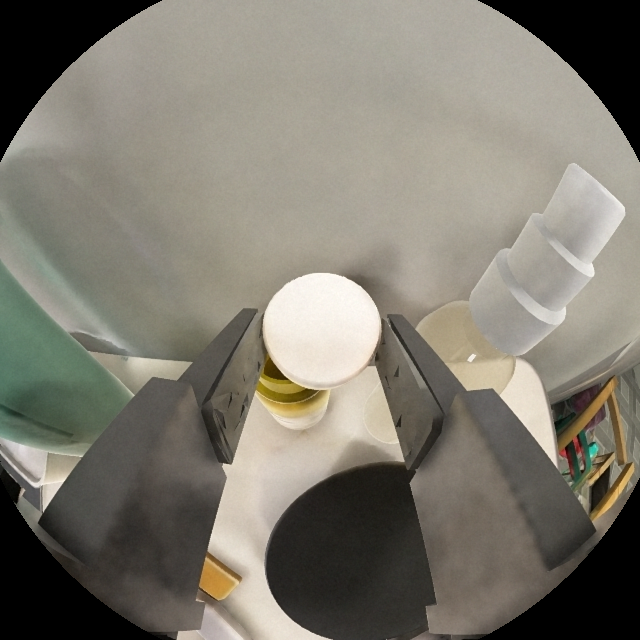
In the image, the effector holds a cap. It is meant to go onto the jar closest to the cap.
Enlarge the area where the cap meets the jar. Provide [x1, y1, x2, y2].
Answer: [240, 230, 460, 450]
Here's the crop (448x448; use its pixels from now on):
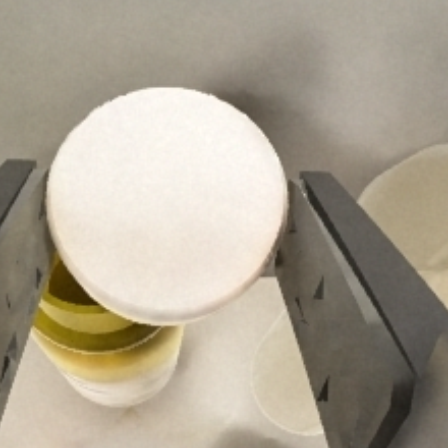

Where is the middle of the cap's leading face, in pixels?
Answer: [165, 220]

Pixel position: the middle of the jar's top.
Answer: [91, 238]

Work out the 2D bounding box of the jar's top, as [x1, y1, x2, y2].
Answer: [14, 173, 170, 313]

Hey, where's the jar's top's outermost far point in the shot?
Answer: [88, 172]

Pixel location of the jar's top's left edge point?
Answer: [13, 244]

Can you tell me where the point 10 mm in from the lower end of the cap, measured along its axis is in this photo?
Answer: [167, 200]

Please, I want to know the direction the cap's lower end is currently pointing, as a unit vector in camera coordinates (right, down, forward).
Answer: [-0.02, 0.33, 0.94]

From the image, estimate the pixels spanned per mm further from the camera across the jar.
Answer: 5.4

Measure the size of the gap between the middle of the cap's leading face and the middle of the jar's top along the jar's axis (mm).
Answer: 7.3

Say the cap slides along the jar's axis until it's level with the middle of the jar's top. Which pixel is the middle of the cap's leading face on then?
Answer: [164, 242]

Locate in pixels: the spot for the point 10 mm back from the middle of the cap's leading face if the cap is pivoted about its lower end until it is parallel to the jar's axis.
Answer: [167, 183]

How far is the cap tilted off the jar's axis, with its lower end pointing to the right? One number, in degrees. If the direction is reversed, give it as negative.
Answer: 1.8

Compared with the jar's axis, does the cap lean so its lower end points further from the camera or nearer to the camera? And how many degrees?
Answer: 13.8° further

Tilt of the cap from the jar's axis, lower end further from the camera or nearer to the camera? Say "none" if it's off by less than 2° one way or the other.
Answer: further

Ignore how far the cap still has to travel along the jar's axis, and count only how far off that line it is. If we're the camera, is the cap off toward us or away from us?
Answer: toward us
